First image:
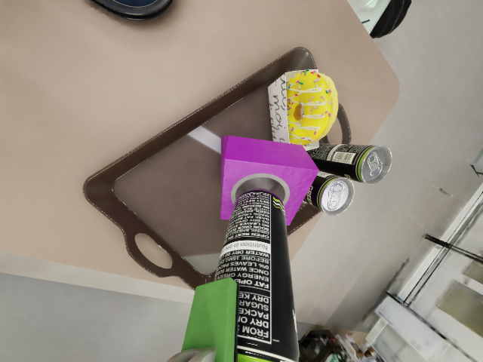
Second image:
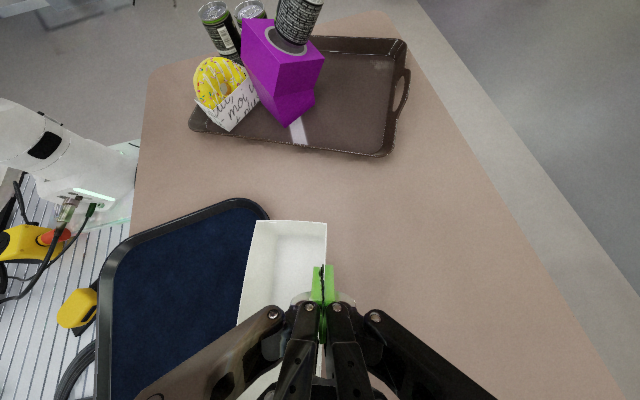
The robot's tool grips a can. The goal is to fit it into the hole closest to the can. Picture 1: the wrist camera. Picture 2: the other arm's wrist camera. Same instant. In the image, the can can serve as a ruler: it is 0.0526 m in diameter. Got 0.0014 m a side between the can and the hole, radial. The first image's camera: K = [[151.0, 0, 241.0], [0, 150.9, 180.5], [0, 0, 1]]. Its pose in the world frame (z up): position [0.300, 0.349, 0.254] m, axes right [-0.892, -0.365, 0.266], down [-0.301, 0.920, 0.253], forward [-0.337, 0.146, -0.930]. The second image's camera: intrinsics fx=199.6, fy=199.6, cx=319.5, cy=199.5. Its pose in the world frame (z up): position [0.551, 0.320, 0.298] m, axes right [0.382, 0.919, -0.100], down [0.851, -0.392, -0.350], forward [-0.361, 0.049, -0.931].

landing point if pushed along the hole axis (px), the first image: (258, 199)
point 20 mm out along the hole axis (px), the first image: (261, 210)
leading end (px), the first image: (259, 202)
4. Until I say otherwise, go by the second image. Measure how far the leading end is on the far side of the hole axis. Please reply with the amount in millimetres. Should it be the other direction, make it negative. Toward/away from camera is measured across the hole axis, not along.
2
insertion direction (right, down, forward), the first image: [0.02, -0.62, 0.78]
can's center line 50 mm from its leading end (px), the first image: (255, 245)
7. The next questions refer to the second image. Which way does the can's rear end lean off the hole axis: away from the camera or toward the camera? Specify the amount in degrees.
toward, 5.9°
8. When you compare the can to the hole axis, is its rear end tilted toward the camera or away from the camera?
toward
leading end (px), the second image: (289, 36)
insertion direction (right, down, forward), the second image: [-0.37, 0.41, 0.83]
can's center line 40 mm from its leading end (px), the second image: (299, 6)
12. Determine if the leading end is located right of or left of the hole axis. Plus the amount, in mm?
right, 3 mm
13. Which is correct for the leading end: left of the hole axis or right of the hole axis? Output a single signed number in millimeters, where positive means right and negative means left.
3
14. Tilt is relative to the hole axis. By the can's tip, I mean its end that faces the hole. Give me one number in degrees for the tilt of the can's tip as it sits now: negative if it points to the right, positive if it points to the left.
+5.0°
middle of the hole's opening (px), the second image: (286, 40)
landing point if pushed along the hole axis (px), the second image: (288, 41)
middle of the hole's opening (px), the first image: (259, 196)
